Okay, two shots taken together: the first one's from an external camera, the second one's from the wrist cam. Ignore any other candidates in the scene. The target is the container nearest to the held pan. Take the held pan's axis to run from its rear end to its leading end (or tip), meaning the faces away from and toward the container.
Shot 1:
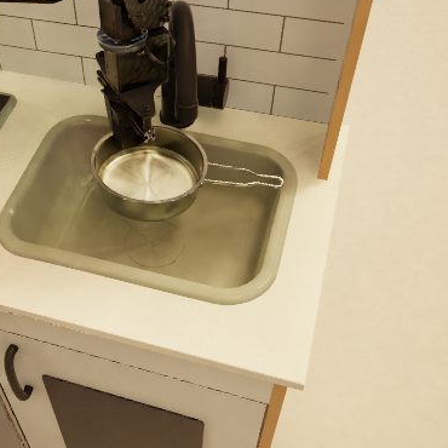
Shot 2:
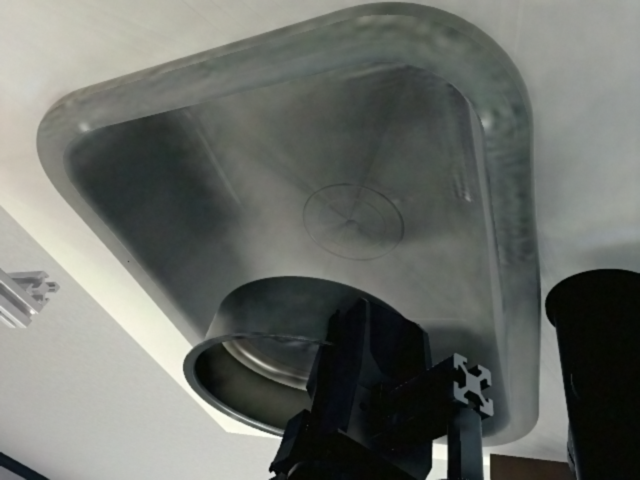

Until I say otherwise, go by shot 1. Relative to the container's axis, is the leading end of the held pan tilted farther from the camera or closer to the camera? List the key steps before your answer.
Leading end at [147, 185]
20 mm back along its center line: [148, 168]
If it were straight, that would be at [147, 169]
The difference has a component of 0.4 px farther from the camera
At about 0.83 px/mm, that's 0.4 / 0.83 = 0.5 mm
Its rear end leans asin(0.5 / 20) = 1° that way, so its leading end points closer to the camera
Answer: Closer
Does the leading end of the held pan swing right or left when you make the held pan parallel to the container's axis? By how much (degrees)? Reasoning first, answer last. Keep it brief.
Leading end at [147, 185]
20 mm back along its center line: [148, 168]
If it were straight, that would be at [147, 169]
The difference has a component of 1.7 px right
At about 1.17 px/mm, that's 1.7 / 1.17 = 1.5 mm
Its rear end leans asin(1.5 / 20) = 4° that way, so its leading end points left
Answer: Right, 4 deg
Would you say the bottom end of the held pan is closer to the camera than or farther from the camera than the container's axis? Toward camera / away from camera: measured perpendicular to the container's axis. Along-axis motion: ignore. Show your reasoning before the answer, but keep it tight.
Shot 1: leading end at [147, 185], container at [148, 193]
Shot 2: leading end at [317, 336], container at [319, 321]
Let g be the gap along the axis, d the offset away from shot 1's camera, and s the offset to the right in shot 1
s ≈ -0.5 mm
In shot 1 it looks 7.5 mm out along the axis: 0.67 g + 0.74 d = 7.5
In shot 2 it looks 6.3 mm out along the axis: 0.84 g - 0.41 d + 0.36 s = 6.3
Solving: g = 8.8 mm, d = 2.2 mm
Answer: Farther
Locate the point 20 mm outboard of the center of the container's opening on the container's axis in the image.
[148, 178]
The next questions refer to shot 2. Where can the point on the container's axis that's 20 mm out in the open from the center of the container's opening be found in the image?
[307, 359]
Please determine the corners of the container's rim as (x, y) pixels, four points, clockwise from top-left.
[26, 139], [485, 28], [522, 448], [263, 420]
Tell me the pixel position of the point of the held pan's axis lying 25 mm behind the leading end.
[306, 389]
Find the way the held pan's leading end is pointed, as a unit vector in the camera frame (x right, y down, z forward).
[0.18, -0.73, 0.66]
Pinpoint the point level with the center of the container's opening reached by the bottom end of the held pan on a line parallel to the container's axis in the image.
[322, 320]
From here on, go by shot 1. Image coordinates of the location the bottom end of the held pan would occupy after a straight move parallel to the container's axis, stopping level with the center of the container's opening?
[148, 192]
